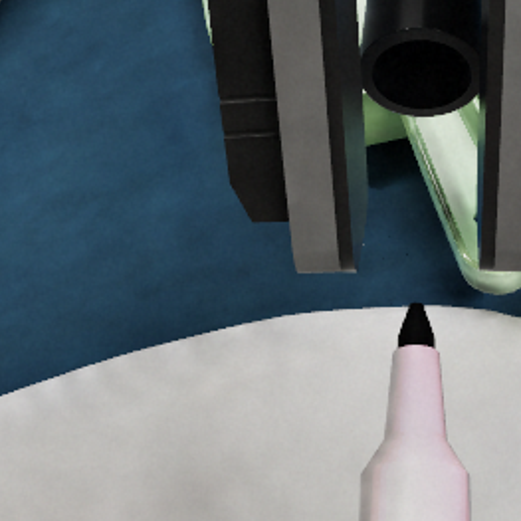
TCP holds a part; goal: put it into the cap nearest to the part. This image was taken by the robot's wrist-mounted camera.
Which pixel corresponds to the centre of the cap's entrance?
[421, 75]
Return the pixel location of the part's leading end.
[416, 305]
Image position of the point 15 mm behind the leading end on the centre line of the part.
[415, 432]
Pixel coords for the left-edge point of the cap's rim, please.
[371, 74]
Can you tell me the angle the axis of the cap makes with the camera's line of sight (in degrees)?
45°
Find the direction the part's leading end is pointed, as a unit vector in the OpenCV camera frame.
[0.01, -0.95, 0.30]
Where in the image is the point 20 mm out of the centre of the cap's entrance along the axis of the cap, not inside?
[417, 199]
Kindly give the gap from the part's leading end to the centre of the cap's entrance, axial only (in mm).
31 mm
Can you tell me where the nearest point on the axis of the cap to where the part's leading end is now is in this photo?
[415, 279]
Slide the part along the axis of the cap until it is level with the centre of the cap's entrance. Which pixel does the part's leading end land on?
[422, 104]
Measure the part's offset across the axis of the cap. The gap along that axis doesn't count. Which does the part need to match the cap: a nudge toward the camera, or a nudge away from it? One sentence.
It needs a nudge toward the camera.
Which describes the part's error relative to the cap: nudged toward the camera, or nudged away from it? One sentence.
It's nudged away from the camera.
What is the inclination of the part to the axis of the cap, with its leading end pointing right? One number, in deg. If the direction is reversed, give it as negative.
-1
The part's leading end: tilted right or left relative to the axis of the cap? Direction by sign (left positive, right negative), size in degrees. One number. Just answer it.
1
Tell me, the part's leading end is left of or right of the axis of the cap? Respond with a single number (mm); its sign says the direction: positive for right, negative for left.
0
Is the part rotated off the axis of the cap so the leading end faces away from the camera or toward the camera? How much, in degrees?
Toward, 7°
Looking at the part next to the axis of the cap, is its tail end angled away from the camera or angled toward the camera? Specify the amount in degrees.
Away, 7°
